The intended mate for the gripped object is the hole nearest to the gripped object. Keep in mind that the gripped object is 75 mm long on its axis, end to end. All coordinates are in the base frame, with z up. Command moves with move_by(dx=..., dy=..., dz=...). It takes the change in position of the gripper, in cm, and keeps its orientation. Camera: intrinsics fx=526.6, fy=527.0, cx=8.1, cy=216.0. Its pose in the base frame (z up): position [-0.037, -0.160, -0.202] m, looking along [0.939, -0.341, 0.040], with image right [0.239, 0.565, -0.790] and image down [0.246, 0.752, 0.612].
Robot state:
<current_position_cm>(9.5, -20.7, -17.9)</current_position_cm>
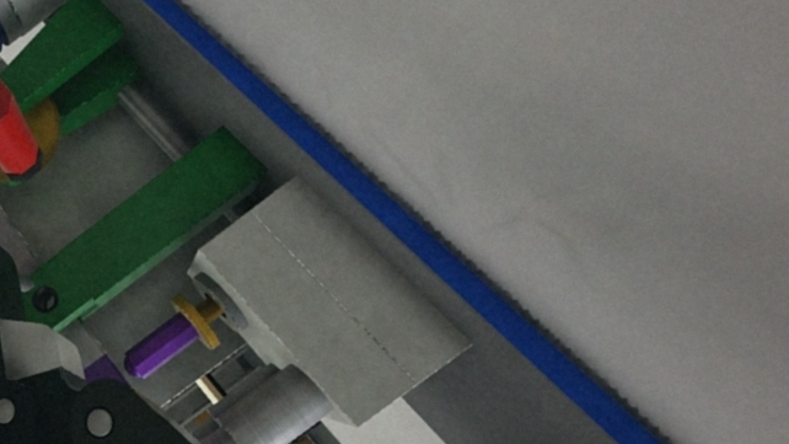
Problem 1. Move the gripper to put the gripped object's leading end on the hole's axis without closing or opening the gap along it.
move_by(dx=0.0, dy=0.4, dz=0.0)
